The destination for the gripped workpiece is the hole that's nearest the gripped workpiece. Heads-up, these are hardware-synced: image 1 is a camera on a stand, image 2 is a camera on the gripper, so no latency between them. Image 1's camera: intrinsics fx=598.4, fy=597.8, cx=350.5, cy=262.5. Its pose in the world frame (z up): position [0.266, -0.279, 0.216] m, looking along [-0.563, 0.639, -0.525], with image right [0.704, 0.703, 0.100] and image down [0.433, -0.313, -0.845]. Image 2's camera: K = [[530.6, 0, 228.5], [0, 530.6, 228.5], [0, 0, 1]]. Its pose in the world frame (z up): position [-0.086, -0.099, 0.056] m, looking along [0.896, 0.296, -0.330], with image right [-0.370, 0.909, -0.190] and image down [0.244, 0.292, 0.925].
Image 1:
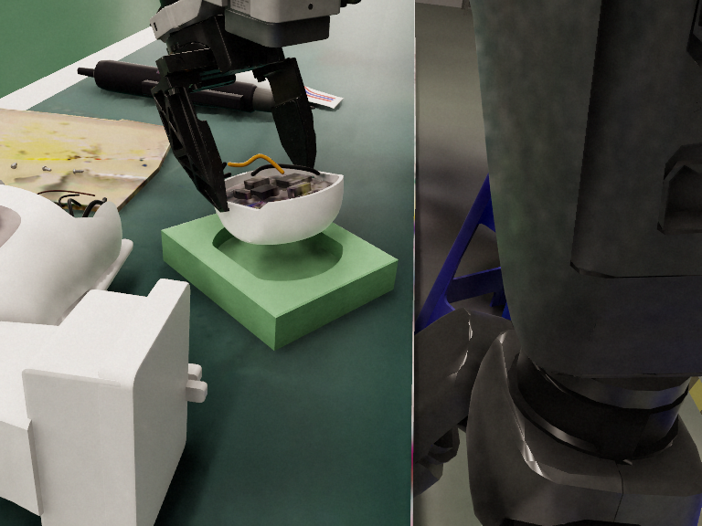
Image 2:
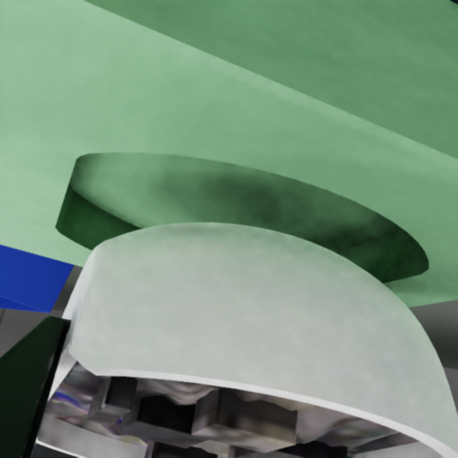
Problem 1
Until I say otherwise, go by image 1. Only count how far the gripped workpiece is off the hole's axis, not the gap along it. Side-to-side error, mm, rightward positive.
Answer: 2.5 mm
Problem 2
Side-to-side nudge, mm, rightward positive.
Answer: -2.5 mm
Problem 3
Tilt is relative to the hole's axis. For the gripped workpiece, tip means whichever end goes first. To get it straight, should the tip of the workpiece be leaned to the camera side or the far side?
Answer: Lean it 9° to the far side.
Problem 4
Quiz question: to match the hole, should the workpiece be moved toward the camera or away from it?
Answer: Toward it
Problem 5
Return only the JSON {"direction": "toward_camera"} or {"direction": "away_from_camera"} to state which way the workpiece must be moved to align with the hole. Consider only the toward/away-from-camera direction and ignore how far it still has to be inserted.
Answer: {"direction": "toward_camera"}
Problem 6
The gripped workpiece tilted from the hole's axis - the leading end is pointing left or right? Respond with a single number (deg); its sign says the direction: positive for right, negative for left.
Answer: +11
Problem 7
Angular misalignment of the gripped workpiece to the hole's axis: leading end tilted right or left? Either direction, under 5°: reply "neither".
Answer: right
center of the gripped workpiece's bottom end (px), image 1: [283, 226]
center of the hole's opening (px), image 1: [278, 244]
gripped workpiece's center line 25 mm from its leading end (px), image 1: [277, 188]
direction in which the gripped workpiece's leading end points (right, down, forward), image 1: [0.10, 0.91, 0.40]
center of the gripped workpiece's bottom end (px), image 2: [234, 304]
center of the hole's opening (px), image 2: [222, 248]
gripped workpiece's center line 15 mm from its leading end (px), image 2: [224, 376]
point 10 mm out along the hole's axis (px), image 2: [213, 294]
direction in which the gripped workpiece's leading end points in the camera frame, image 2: [0.14, -0.82, 0.55]
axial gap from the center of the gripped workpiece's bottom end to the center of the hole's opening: 11.2 mm
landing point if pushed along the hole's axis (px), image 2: [244, 253]
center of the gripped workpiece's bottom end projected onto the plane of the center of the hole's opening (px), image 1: [282, 242]
